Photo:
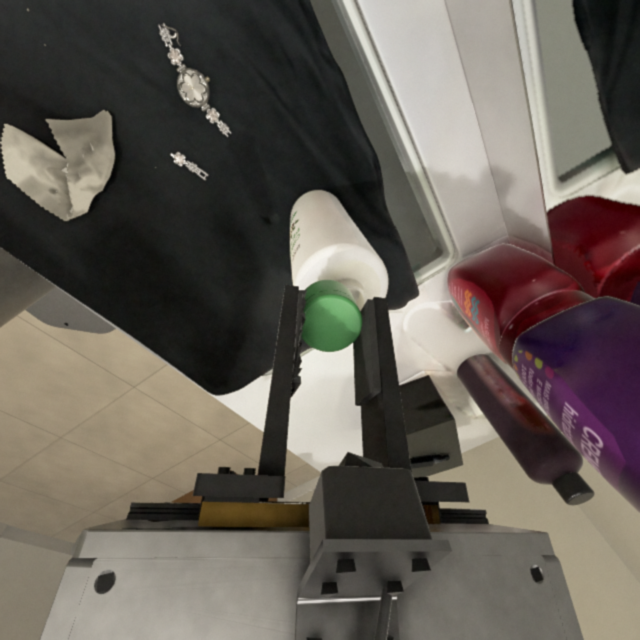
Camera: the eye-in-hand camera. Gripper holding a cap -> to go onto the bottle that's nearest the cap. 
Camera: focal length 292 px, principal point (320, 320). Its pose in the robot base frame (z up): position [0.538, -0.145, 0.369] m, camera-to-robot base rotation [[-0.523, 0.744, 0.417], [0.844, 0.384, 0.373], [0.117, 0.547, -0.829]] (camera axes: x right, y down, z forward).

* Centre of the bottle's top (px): (347, 303)
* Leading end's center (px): (326, 306)
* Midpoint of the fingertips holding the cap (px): (330, 308)
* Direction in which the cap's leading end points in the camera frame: [-0.07, -0.42, 0.90]
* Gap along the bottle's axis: 16.8 mm
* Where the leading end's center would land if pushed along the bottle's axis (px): (322, 292)
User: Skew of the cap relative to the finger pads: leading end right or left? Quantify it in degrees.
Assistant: Right, 1 degree
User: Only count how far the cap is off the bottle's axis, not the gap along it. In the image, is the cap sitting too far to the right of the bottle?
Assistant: No
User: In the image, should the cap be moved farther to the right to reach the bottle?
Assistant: Yes
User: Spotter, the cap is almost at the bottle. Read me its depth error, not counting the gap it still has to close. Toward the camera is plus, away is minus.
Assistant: +13.5 mm
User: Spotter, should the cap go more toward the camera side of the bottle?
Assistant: No
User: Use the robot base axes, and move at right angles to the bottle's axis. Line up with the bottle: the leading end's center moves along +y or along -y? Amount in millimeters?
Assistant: +y, 18.4 mm
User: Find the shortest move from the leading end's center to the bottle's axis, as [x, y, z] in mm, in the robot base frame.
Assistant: [-0.8, 18.4, 0.0]
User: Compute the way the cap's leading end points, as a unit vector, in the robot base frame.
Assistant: [0.10, 0.11, -0.99]
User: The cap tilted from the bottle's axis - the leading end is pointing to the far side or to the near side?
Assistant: Far side
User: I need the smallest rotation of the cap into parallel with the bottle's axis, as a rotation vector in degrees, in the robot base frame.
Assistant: [-6, 6, 0]
